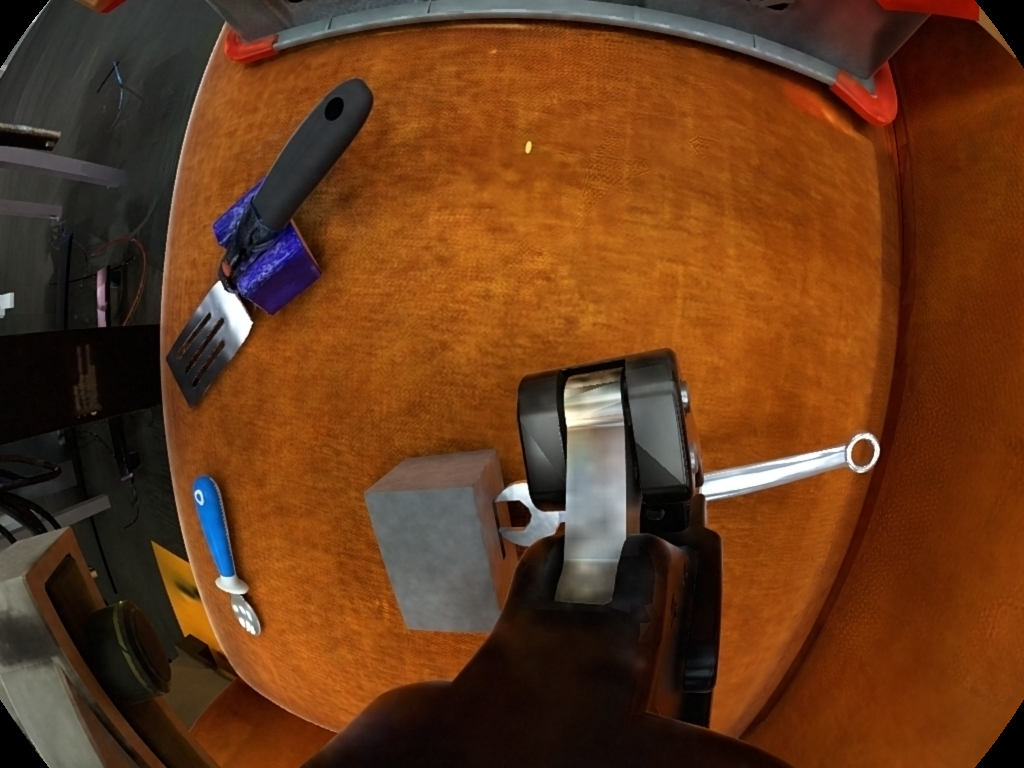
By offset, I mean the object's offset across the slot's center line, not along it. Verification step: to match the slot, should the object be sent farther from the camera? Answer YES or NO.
YES
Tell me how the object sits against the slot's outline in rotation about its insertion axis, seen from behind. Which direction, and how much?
Clockwise, 8.8 degrees
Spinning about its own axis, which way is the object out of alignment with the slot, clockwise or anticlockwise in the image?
It's out clockwise.
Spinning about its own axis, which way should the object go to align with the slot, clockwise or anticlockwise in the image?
It should go anticlockwise.
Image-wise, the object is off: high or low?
High
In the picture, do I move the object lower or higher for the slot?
Move it lower in the picture.
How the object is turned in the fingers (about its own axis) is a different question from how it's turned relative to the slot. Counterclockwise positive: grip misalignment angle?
-8.4°
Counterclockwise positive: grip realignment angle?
+8.4°
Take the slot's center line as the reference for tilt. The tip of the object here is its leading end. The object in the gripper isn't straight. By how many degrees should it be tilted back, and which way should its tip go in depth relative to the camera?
5.4°, tip toward the camera
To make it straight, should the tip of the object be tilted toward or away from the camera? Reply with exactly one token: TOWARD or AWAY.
TOWARD
